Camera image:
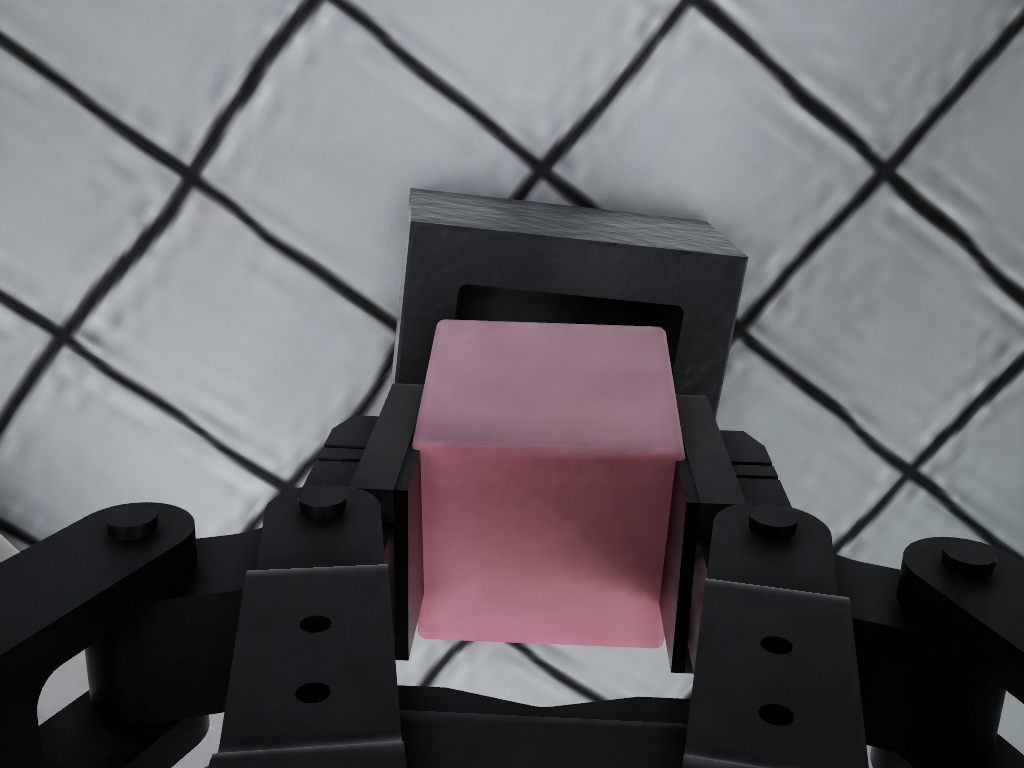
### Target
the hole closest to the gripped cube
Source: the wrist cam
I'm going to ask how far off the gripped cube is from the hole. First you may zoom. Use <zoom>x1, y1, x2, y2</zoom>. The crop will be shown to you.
<zoom>310, 130, 790, 610</zoom>
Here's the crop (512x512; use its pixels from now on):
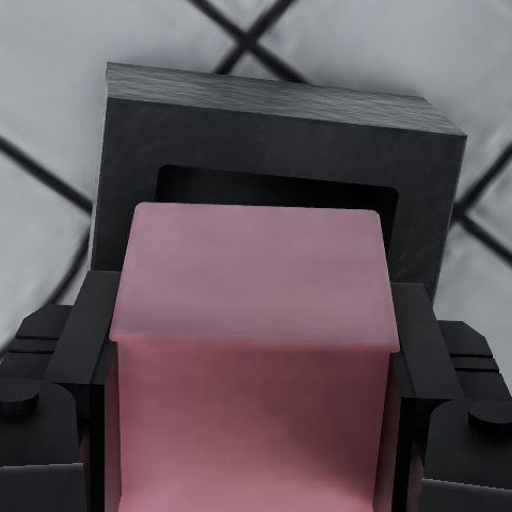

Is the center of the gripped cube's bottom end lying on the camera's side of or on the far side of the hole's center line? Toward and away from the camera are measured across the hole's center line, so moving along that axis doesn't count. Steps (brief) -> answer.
Leading end at (253, 303), hole at (264, 287)
Gap along the axis ≈ 11.6 mm
Pushed straight in, it lands at (244, 274)
Its miss has a component of 18.3 px towards the camera
Scale that way ≈ 6.18 px/mm
Offset = 18.3 / 6.18 = 3.0 mm
Answer: Camera's side

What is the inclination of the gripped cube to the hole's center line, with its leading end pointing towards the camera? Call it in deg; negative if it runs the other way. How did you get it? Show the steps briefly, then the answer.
Leading end at (253, 303)
30 mm back along its center line: (249, 437)
If it were straight, that would be at (282, 397)
The difference has a component of 31.1 px away from the camera
At about 7.48 px/mm, that's 31.1 / 7.48 = 4.2 mm
Its back end leans asin(4.2 / 30) = 8° that way, so its leading end points towards the camera
Answer: 8

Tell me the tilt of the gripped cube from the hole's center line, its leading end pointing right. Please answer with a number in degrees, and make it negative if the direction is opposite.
10

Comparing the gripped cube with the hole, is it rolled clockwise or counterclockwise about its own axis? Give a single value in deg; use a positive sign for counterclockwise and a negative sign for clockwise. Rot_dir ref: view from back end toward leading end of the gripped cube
7

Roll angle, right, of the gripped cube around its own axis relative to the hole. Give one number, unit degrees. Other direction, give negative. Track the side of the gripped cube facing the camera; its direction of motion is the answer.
-7

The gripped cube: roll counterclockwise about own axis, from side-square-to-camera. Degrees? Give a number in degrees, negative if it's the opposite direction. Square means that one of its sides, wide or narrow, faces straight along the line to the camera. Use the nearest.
-1

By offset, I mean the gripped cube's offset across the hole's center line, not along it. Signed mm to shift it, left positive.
-2.2 mm

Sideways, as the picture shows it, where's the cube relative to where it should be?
Too far left
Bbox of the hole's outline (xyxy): [133, 163, 400, 400]
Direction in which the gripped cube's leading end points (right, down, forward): [0.04, -0.51, 0.86]
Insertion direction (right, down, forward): [-0.09, -0.35, 0.93]
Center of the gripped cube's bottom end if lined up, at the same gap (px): (274, 316)
